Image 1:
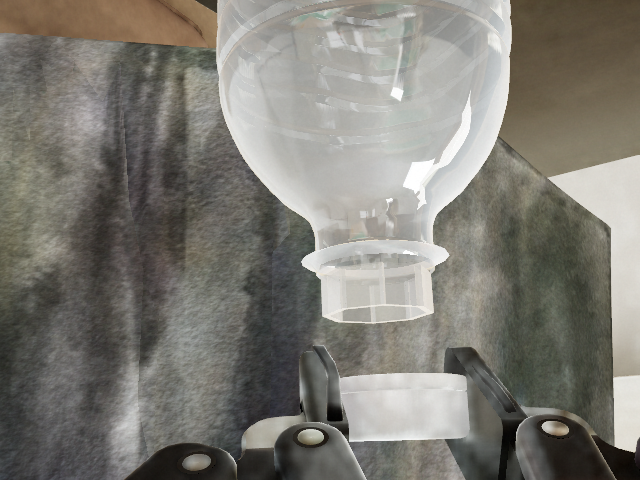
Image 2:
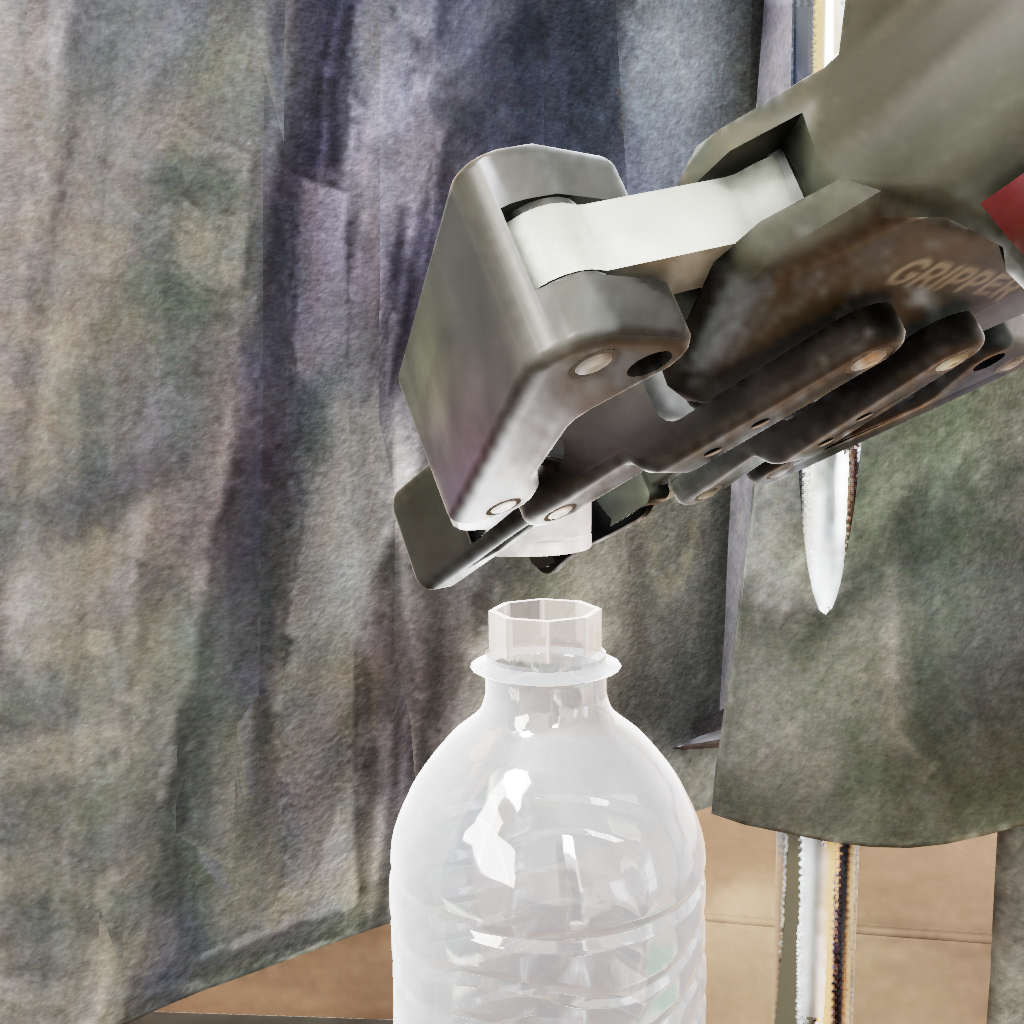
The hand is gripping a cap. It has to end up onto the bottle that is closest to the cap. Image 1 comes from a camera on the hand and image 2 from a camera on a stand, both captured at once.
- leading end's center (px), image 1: [396, 379]
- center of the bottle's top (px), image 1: [378, 314]
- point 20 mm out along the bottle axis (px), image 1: [384, 412]
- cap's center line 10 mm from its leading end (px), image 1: [399, 428]
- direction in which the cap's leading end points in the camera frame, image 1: [-0.03, -0.96, 0.27]
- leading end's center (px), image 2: [521, 546]
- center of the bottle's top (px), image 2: [544, 609]
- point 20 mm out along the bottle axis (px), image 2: [543, 513]
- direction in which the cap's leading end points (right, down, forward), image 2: [0.01, 0.99, 0.11]
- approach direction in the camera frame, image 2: [0.01, 0.99, 0.12]
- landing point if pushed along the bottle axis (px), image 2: [522, 609]
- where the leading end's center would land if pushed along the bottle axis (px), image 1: [392, 316]
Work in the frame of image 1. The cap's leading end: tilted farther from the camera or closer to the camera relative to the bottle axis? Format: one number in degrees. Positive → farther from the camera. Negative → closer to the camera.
-0.2
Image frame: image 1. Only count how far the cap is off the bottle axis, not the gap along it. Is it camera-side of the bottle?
No.
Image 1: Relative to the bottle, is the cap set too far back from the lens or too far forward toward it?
Too far back from the lens, 3.6 mm.
